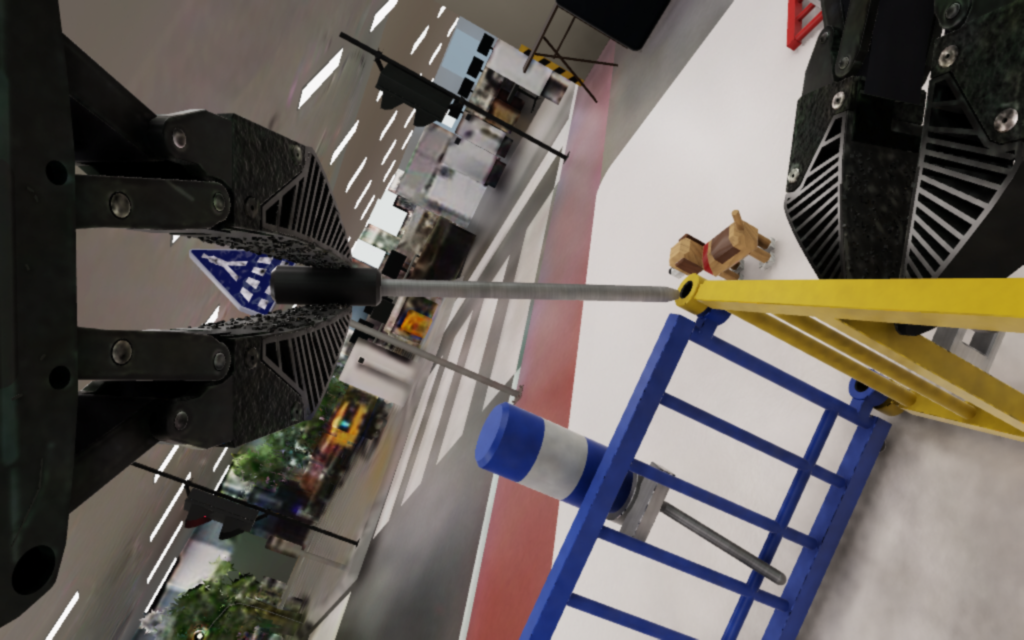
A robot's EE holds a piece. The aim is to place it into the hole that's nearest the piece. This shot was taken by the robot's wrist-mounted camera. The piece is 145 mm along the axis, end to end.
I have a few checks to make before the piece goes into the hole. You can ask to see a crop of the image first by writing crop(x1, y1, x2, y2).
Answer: crop(610, 230, 720, 340)
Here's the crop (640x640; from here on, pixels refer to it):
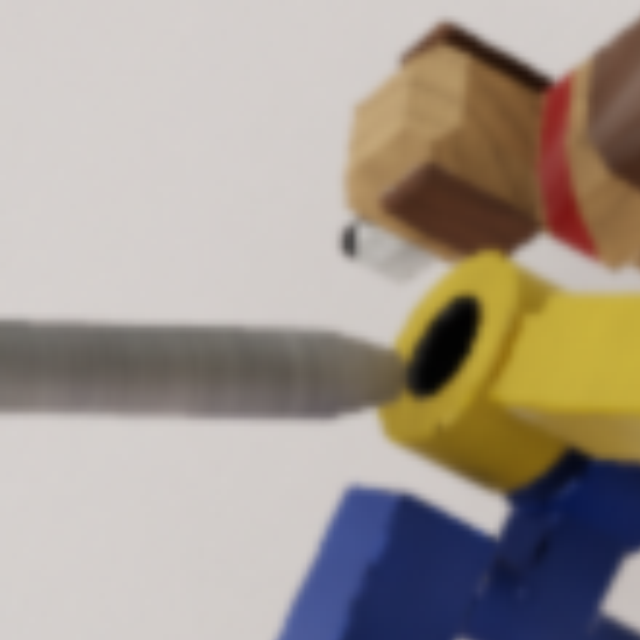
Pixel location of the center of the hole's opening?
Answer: [443, 346]
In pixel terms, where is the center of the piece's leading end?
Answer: [395, 376]
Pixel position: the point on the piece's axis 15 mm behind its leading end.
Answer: [179, 371]
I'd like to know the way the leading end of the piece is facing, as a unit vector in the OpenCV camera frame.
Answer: [0.98, 0.01, 0.20]
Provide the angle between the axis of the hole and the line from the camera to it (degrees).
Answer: 64
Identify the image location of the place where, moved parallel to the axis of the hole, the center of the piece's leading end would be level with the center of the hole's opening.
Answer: [422, 391]
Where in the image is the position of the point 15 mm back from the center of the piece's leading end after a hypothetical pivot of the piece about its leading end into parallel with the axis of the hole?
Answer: [204, 276]
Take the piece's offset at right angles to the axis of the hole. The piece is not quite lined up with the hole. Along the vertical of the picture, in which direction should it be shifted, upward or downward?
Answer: Upward
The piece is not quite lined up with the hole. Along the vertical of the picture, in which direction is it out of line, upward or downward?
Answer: Downward
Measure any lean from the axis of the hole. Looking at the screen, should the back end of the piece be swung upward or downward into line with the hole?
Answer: upward
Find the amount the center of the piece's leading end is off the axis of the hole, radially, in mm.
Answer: 3.2
